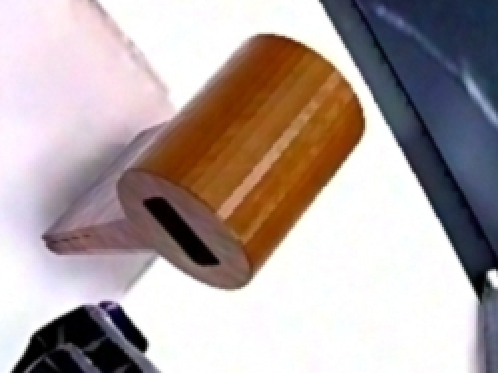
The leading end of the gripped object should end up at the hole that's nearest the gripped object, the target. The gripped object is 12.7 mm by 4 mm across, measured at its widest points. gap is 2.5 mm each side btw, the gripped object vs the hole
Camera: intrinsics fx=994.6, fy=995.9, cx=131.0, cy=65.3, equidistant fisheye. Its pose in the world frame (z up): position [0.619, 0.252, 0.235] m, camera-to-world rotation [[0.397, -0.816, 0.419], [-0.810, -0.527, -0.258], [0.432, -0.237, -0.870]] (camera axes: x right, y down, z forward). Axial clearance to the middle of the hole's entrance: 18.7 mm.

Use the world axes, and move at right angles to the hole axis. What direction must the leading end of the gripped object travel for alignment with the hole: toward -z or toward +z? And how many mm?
+z, 1.7 mm
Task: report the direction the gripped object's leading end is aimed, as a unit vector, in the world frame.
[0.95, -0.30, 0.01]
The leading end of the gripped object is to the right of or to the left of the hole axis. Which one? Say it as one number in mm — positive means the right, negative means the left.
3.3
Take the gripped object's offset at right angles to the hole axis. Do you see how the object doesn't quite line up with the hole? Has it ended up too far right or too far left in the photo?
It's ended up too far right.
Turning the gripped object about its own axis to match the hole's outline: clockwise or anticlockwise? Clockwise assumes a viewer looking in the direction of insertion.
Anticlockwise
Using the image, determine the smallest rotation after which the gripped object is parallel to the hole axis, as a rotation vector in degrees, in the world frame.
[0, 0, 0]
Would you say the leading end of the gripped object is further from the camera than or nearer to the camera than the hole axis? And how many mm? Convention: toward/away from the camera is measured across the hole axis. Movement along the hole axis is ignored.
Further, 2.8 mm
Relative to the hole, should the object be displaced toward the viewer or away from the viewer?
Toward the viewer
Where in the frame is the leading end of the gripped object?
[128, 320]
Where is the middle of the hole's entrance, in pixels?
[181, 232]
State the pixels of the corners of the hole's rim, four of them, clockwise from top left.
[139, 200], [163, 196], [223, 265], [198, 266]
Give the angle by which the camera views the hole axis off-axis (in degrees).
67°
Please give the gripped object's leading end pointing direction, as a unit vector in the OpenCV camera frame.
[0.62, -0.62, 0.47]
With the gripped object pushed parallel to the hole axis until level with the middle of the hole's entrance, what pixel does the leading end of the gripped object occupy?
[190, 248]
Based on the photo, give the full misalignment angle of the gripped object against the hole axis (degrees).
0°
